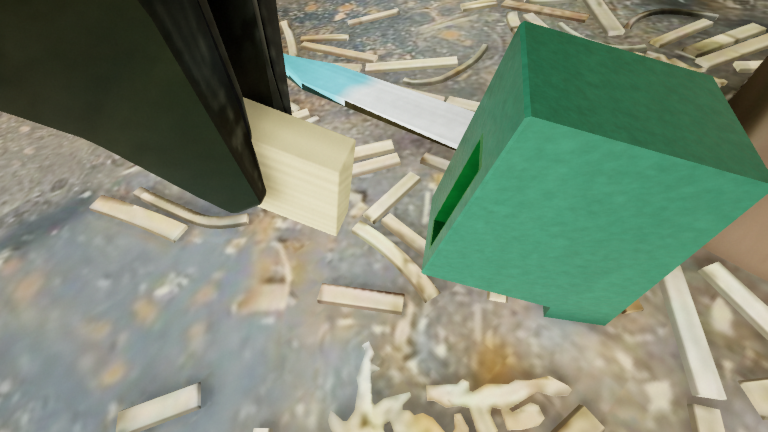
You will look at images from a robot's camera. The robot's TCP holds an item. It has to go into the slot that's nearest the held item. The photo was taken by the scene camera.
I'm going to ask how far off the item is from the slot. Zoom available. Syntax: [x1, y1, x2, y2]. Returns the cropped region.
[150, 0, 510, 360]
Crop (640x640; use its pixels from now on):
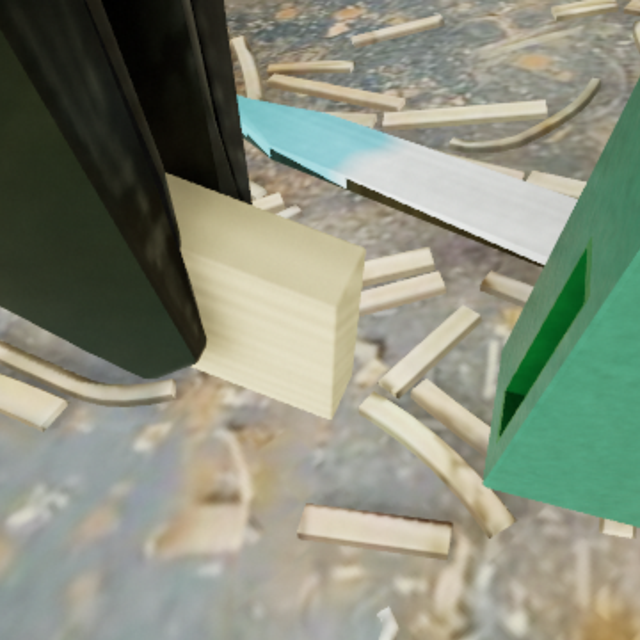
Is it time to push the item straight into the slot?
Not yet. Swing the item's rear end 6° toward the bottom of the picture and 3° to the near side, pivoting on its leading end. Turn it 8° counterclockwise, as seen from its rear end. Shift the item 5.4 mm toward the top of the picture and 4.9 mm to the far side. Then slide it straight in.
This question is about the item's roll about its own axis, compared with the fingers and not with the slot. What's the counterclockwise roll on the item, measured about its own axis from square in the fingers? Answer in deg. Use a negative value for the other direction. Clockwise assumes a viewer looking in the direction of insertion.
-7
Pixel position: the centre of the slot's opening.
(537, 354)
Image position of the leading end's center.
(346, 348)
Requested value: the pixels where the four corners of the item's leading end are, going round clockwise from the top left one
(367, 247), (352, 373), (331, 421), (336, 310)
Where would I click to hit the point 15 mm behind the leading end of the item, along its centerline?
(230, 304)
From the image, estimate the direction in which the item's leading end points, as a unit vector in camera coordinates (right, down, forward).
[0.93, 0.36, -0.01]
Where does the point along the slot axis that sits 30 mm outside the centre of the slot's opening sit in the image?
(310, 293)
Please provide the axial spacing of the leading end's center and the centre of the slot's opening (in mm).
23.5 mm
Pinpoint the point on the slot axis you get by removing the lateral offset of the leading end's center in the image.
(360, 306)
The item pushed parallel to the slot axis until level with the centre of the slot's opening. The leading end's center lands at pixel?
(534, 398)
